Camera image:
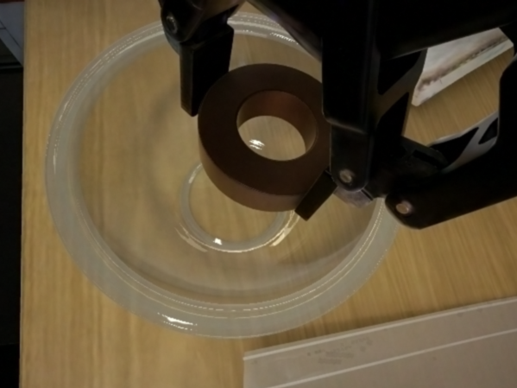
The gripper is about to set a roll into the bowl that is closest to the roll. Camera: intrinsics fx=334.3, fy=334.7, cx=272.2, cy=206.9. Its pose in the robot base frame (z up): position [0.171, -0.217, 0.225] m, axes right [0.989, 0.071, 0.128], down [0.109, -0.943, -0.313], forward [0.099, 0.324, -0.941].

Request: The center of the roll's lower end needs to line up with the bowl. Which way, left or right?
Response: left
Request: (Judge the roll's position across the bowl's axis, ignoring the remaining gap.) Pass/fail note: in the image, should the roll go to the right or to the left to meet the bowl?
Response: To the left
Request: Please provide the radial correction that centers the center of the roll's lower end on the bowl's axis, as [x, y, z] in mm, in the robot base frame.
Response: [-14.8, 3.9, 0.0]
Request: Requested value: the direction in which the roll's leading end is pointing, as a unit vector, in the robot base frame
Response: [-0.05, -0.06, -1.00]
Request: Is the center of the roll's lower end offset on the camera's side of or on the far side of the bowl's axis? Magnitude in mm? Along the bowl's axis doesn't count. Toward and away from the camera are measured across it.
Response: camera's side, 3 mm
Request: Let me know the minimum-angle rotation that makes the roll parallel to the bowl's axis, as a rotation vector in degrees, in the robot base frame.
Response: [3, -3, 0]
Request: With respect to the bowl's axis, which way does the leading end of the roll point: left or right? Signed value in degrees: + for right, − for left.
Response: -3
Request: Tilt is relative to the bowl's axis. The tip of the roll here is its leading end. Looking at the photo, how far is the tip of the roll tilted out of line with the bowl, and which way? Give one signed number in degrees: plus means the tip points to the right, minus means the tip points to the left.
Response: -3°
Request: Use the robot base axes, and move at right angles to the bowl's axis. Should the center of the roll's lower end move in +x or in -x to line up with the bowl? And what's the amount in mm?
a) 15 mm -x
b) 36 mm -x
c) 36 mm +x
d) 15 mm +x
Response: a
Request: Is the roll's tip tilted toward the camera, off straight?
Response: Yes.
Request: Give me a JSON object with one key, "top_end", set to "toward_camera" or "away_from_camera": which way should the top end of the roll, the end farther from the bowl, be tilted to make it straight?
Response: {"top_end": "toward_camera"}
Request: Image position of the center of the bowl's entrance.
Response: (238, 146)
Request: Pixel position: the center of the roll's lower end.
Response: (269, 147)
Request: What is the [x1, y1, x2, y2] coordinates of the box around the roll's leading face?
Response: [198, 90, 336, 212]
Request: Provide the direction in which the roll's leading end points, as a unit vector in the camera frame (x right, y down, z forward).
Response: [-0.19, 0.36, 0.91]
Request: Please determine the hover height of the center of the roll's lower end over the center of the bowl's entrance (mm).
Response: 10 mm
